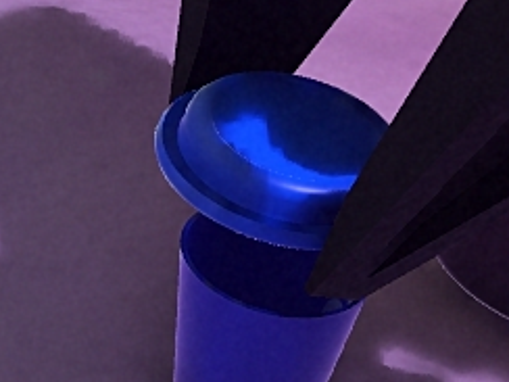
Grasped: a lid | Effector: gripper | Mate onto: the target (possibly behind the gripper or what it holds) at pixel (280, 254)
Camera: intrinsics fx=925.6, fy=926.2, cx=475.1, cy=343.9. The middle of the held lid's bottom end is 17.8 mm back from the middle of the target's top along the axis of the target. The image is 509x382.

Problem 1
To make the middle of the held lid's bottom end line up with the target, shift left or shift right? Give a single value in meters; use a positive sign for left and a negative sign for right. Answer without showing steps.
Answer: -0.0013
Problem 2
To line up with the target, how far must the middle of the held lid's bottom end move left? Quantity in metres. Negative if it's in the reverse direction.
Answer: -0.0013
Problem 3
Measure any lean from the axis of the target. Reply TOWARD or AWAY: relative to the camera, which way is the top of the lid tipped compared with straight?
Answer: TOWARD
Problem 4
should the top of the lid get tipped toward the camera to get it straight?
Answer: no
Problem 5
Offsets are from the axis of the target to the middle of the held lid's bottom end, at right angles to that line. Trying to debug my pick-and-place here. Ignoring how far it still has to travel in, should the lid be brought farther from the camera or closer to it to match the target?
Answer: Farther
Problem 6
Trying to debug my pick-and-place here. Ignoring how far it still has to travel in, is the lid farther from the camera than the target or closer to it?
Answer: Closer
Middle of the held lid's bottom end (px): [291, 168]
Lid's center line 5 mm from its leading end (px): [298, 139]
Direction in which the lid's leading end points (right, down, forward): [-0.31, 0.69, 0.65]
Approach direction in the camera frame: [-0.32, 0.73, 0.60]
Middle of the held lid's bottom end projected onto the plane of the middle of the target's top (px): [269, 264]
